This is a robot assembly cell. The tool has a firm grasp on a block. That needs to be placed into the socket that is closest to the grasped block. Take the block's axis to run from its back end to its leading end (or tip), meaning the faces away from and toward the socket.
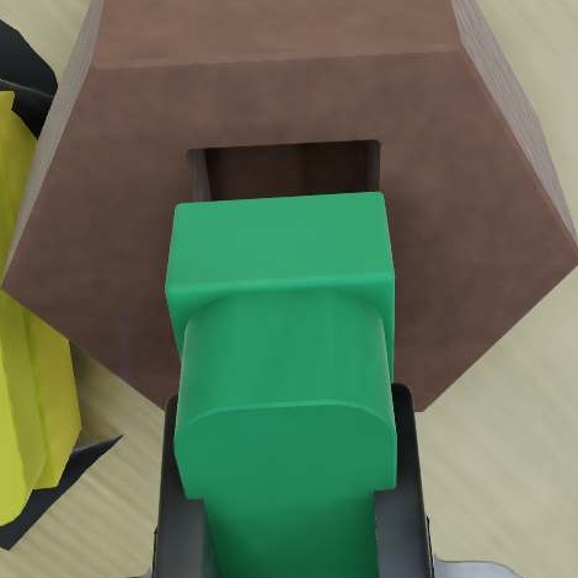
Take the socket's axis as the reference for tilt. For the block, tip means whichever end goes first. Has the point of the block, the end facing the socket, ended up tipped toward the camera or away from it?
Away from it
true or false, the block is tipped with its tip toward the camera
false
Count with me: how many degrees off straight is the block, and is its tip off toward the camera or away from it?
5 degrees, away from the camera.
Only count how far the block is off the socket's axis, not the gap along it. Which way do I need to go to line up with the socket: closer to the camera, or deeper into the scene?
Deeper into the scene.
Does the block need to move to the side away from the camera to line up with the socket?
Yes
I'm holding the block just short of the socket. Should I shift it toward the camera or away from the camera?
I should shift it away from the camera.
